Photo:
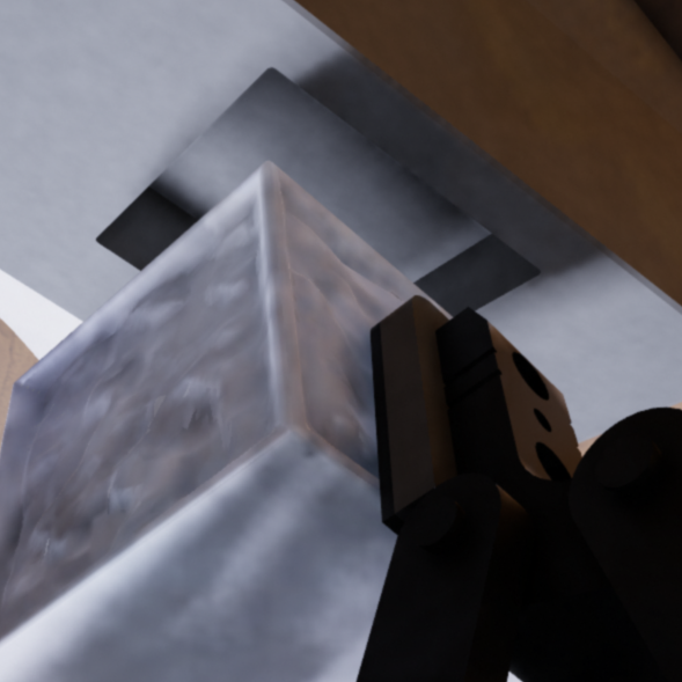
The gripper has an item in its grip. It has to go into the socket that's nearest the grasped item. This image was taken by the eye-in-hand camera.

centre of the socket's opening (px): (303, 255)
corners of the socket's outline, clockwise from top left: (93, 240), (271, 65), (543, 272), (327, 394)
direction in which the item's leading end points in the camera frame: [-0.05, -0.61, 0.79]
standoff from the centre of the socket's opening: 24.7 mm
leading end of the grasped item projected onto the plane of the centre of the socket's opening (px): (301, 253)
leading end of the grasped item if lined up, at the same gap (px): (263, 373)
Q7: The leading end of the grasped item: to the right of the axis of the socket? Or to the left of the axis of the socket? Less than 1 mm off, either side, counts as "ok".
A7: ok
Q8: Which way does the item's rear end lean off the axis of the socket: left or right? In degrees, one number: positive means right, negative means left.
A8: 14.9
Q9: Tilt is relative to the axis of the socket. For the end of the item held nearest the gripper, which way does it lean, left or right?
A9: right
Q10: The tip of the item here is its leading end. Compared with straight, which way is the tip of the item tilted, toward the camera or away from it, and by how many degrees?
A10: Away from the camera, 16.8°
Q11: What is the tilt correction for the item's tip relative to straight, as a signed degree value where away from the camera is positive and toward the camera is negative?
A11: -16.8°
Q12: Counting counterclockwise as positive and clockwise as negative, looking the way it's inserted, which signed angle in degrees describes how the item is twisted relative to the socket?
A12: -8.8°
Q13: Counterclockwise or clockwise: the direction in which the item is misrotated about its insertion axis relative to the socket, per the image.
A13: clockwise
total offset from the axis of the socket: 0.6 mm
